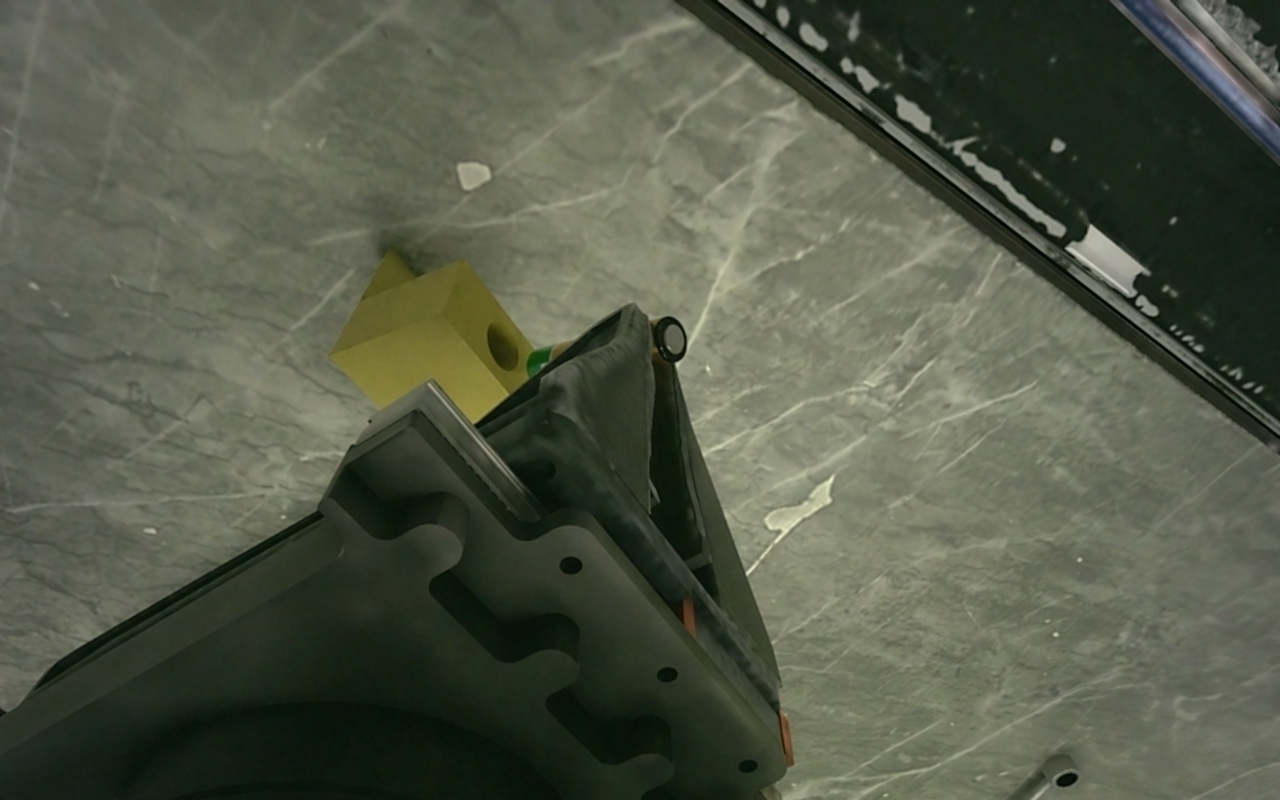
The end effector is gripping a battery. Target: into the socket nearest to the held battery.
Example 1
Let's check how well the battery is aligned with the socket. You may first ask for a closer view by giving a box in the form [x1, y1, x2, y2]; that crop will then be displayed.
[440, 290, 640, 490]
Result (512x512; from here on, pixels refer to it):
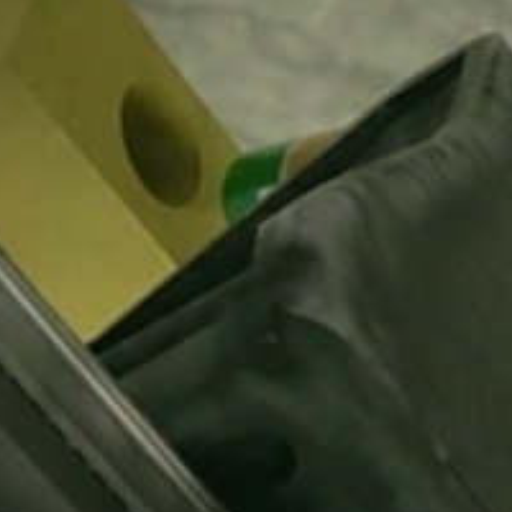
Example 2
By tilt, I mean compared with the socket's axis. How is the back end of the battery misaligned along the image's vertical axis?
Tilted down
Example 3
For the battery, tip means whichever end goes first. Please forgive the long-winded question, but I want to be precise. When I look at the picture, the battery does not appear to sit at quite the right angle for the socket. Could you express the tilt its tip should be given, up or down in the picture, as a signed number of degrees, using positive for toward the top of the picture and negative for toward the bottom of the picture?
-3°
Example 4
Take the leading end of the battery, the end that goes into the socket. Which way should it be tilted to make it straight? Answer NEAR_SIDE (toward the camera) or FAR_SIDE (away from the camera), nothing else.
NEAR_SIDE
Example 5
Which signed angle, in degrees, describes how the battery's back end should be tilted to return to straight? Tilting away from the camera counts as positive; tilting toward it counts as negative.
+19°
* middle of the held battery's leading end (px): (251, 203)
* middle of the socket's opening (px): (161, 144)
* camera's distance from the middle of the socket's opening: 20.6 cm
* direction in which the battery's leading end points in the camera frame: [-0.74, 0.12, 0.66]
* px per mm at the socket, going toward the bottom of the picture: 10.2
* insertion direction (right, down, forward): [-0.88, 0.26, 0.39]
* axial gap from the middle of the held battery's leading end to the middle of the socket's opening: 7.7 mm
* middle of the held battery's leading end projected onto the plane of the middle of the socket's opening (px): (186, 225)
